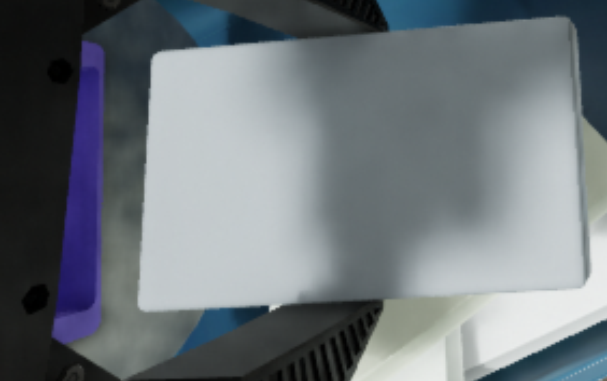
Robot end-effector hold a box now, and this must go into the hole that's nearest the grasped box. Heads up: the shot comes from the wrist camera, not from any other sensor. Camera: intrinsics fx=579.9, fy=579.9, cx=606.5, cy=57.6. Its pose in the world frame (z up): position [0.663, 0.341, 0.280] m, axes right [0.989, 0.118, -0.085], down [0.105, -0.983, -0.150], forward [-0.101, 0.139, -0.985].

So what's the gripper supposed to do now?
Tilt the box's rear end 3.1° up in the image, pivoting on its leading end. Shift the box 1.1 mm up in the image and 0.7 mm away from the camera. Then push it straight in.

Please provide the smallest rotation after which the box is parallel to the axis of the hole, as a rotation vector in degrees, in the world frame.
[0, 0, 3]

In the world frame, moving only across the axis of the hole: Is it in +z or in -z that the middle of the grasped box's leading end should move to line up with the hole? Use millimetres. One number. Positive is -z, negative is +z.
0.7

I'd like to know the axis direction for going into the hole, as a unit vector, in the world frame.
[-0.97, -0.24, 0.00]

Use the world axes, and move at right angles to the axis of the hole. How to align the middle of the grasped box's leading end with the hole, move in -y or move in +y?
+y

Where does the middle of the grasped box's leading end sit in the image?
(162, 176)

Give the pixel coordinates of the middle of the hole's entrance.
(71, 184)

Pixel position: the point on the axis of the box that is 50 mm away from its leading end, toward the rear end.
(311, 166)

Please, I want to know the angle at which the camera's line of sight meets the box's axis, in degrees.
48.2°

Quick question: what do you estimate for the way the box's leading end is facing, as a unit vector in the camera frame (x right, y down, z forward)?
[-0.99, 0.08, 0.07]

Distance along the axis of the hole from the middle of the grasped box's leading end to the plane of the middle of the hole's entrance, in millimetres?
32.2 mm

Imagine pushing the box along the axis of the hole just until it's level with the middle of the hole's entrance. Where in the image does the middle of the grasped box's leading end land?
(69, 188)
